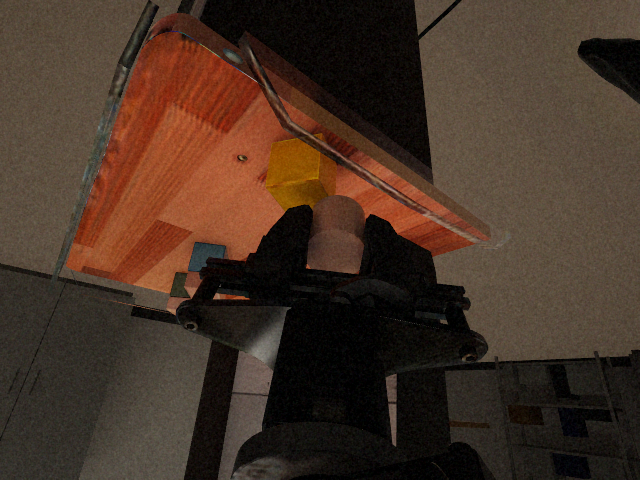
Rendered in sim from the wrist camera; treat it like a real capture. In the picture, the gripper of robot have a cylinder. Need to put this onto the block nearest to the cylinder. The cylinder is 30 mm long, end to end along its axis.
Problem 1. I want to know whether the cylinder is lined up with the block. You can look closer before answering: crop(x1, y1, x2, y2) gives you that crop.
crop(220, 120, 430, 330)
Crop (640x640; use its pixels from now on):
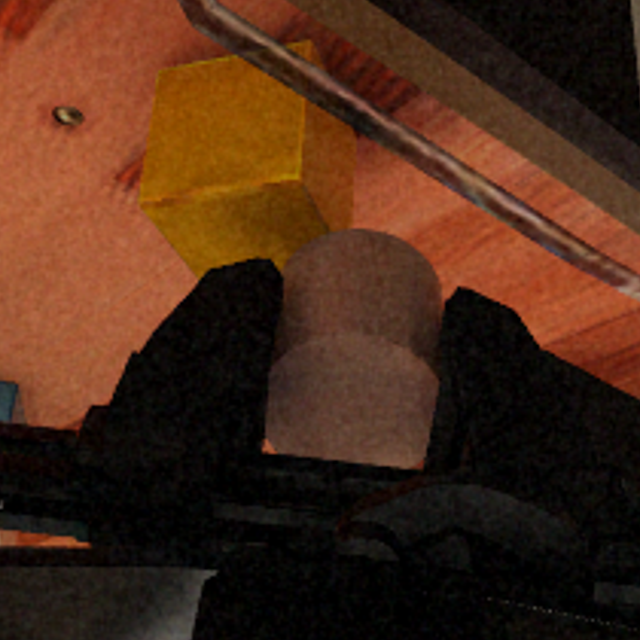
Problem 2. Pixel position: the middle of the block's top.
(247, 239)
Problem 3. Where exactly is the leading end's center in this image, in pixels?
(358, 301)
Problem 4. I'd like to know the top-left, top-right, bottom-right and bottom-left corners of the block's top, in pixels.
(134, 205), (300, 180), (351, 270), (202, 288)
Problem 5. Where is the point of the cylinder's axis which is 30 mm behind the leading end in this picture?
(351, 412)
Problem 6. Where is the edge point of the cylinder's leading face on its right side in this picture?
(442, 309)
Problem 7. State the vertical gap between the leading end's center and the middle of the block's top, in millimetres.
9 mm
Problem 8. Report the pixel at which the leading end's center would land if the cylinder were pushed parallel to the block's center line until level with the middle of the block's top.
(360, 257)
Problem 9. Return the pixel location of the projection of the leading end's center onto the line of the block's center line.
(242, 283)
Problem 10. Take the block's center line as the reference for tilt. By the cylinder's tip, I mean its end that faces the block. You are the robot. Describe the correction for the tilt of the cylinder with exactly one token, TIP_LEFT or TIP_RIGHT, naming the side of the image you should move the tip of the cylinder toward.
TIP_LEFT
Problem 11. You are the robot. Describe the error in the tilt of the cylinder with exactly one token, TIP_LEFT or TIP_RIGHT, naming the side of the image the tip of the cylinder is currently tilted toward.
TIP_RIGHT
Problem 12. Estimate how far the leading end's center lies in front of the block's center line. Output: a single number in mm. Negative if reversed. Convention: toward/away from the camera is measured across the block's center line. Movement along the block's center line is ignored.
-3
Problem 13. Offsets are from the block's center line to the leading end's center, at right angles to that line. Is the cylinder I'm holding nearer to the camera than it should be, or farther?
It's farther than it should be.
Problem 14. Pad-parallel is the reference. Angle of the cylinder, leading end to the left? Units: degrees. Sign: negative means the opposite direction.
0
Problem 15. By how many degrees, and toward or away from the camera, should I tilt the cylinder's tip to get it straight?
27 degrees, toward the camera.
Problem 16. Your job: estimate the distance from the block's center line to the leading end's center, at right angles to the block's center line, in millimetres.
20 mm
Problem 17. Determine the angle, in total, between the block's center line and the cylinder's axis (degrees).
27°
